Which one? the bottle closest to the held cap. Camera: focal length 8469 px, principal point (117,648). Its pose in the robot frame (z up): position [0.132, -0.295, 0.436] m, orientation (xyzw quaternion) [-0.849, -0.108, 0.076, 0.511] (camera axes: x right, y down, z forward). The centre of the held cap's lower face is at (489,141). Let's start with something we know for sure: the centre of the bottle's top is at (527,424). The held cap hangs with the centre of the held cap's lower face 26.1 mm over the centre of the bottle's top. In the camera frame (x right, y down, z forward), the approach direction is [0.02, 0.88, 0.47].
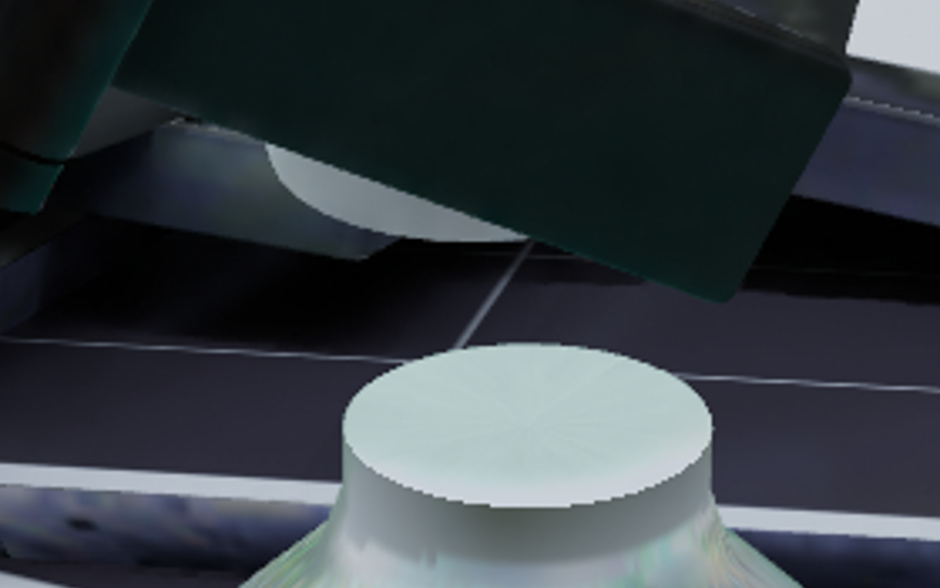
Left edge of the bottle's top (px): (341,423)
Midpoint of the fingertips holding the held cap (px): (667,57)
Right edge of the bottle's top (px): (713,424)
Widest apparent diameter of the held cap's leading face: 447 px
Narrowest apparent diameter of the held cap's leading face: 199 px
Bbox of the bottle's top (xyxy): [345, 344, 712, 507]
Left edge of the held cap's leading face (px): (265,148)
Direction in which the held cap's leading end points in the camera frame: [0.05, 0.87, 0.50]
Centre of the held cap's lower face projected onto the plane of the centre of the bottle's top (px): (488,435)
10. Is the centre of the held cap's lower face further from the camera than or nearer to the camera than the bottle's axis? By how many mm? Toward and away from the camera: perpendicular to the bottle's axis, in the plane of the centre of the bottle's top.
2.0 mm nearer
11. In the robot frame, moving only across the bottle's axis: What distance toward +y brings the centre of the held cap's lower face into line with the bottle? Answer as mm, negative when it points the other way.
2.7
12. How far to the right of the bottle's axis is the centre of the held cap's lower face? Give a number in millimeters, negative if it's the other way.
-3.2
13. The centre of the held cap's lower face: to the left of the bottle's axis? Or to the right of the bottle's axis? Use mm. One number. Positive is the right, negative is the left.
-3.2
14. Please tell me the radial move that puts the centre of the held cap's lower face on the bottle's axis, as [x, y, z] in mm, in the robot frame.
[2.7, 2.7, 0.0]
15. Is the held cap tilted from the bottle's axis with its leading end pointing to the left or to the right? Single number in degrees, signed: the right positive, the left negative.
2
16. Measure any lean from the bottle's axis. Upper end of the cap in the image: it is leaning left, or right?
left
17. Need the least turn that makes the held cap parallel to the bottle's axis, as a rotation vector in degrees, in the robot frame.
[-2, 2, 0]
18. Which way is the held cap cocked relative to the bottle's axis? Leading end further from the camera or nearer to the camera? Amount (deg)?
2 degrees further
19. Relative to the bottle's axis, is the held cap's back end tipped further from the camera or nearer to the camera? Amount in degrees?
2 degrees nearer
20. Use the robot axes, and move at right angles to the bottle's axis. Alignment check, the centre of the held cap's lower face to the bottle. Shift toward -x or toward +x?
+x
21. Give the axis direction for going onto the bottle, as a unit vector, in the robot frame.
[0.00, 0.00, -1.00]
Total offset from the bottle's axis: 3.8 mm
